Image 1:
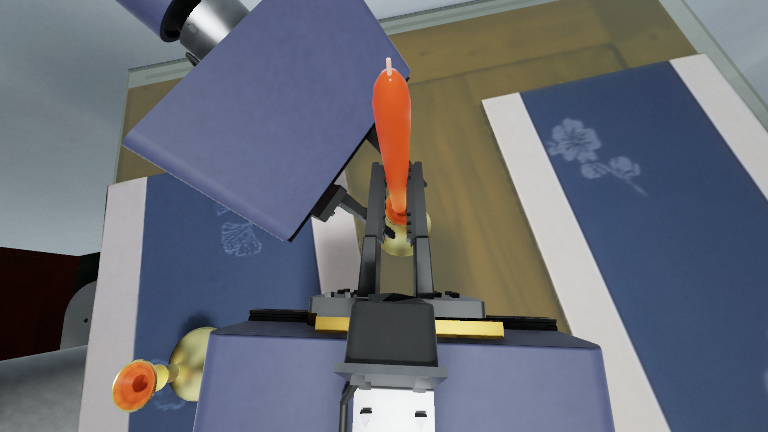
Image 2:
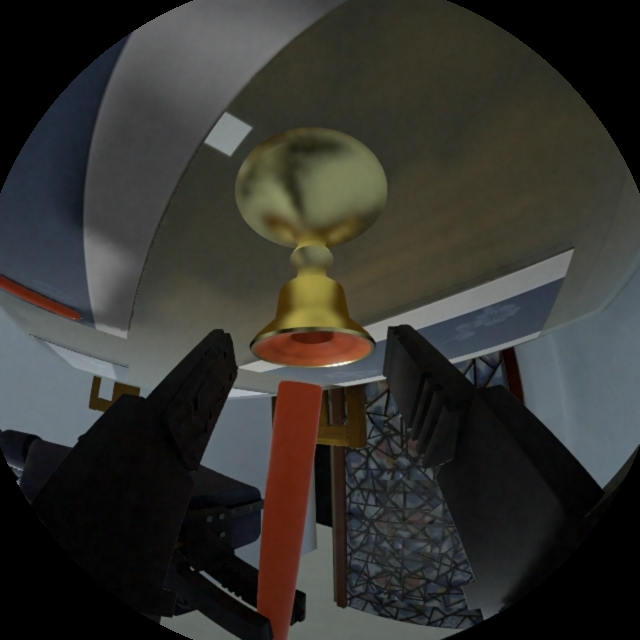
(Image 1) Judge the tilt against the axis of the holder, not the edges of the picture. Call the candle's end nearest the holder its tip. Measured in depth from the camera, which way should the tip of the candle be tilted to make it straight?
Toward the camera
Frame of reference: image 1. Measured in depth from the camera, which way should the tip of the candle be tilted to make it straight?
Toward the camera
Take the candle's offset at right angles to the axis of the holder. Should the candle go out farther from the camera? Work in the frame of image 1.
Yes
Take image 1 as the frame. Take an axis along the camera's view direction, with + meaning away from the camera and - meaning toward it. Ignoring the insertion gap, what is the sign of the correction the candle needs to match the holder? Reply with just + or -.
+
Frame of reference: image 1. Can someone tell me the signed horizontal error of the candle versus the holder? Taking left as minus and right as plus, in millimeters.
-3.1 mm
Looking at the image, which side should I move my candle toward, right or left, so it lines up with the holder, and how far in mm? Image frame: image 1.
Right, 3.1 mm
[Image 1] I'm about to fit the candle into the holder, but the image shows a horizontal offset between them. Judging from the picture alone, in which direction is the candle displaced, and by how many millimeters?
Left, 3.1 mm.
